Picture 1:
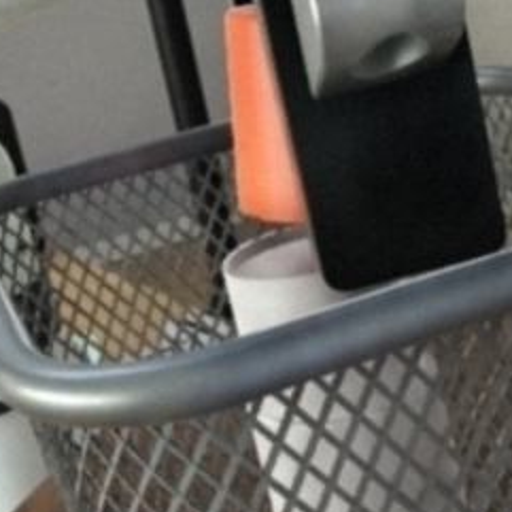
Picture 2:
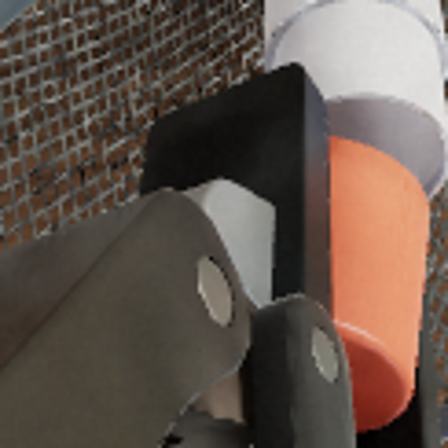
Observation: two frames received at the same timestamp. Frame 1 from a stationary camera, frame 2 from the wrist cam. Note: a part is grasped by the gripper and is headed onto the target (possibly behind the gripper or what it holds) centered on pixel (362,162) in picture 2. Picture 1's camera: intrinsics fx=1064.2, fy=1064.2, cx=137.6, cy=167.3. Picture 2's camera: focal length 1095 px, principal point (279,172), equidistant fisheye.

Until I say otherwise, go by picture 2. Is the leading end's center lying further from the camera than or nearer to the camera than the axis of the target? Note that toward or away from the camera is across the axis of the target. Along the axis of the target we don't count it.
further
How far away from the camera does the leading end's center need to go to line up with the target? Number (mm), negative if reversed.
-3
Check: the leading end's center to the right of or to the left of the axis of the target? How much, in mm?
left, 5 mm
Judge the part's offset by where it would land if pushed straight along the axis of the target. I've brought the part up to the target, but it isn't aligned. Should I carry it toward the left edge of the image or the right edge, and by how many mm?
The right edge, 5 mm
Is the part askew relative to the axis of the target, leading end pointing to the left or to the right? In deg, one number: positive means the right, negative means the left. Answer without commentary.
8
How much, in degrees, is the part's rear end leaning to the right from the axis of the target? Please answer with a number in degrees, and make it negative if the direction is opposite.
-8
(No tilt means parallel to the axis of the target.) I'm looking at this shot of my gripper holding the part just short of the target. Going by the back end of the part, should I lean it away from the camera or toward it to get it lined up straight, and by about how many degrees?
Toward the camera, 4°
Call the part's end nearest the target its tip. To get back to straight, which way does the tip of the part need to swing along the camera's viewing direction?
Away from the camera
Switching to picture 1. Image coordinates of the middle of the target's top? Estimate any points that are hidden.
(306,246)
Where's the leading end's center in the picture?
(340,199)
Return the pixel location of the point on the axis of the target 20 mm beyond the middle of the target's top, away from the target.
(272,100)
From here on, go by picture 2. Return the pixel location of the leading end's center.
(323,207)
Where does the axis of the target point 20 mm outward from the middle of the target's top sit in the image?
(368,284)
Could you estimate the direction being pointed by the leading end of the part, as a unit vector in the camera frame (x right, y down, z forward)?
[0.15, -0.75, 0.65]
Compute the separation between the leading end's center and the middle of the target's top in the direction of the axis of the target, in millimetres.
5 mm
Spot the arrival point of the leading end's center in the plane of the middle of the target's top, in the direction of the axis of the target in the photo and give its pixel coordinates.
(322,179)
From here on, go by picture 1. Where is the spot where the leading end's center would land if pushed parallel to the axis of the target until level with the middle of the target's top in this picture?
(349,235)
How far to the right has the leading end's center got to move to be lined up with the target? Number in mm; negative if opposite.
-6
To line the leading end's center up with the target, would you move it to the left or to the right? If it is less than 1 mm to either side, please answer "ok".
left
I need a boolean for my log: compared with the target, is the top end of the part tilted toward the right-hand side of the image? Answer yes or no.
yes
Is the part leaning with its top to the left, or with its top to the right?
Top to the right
